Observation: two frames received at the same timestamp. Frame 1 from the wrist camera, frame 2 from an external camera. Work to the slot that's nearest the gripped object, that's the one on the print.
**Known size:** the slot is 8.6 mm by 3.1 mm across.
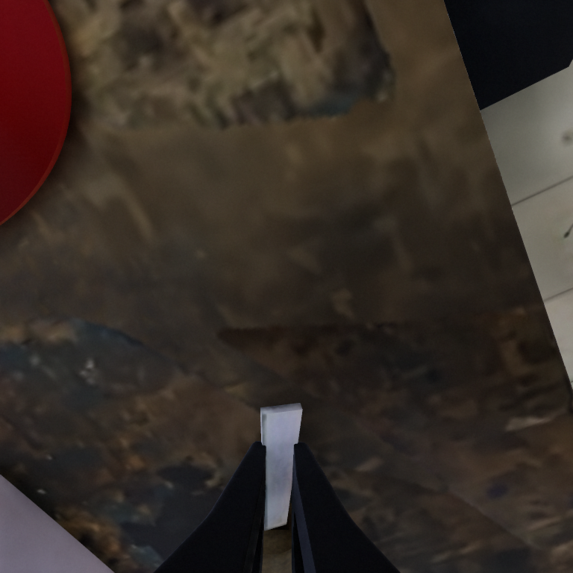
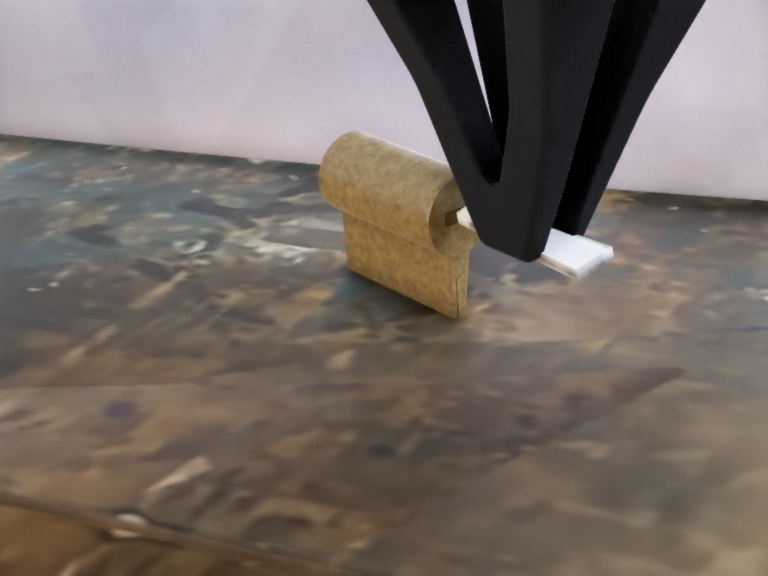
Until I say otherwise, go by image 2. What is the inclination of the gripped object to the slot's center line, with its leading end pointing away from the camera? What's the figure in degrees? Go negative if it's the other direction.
+4
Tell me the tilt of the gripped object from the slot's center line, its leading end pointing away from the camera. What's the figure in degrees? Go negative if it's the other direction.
+4
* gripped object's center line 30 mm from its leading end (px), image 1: (279, 434)
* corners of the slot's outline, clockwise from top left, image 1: (257, 519), (288, 519), (288, 529), (256, 529)
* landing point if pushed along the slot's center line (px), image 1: (274, 530)
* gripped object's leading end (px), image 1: (274, 525)
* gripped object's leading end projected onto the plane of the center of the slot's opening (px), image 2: (459, 207)
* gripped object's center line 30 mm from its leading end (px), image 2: (567, 252)
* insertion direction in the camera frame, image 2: [-0.63, -0.30, 0.72]
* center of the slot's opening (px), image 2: (461, 214)
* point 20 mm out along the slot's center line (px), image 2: (531, 243)
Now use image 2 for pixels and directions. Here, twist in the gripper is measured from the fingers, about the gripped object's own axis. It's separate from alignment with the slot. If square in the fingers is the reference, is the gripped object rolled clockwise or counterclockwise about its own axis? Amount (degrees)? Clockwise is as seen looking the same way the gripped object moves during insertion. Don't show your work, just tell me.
counterclockwise, 11°
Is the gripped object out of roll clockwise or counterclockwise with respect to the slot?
counterclockwise
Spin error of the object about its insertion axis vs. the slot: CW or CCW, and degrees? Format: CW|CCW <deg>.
CCW 12
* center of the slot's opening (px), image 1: (272, 524)
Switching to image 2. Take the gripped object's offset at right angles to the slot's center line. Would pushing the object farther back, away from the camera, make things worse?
No
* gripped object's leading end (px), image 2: (464, 210)
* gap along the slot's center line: 2 mm
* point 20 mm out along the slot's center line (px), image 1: (271, 465)
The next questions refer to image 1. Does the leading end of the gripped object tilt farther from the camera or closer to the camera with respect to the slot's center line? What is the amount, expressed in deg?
farther, 2°
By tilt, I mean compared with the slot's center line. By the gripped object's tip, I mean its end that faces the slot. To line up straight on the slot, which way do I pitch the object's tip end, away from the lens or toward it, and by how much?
Toward the lens, 2°
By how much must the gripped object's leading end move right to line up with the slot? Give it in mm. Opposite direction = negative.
0
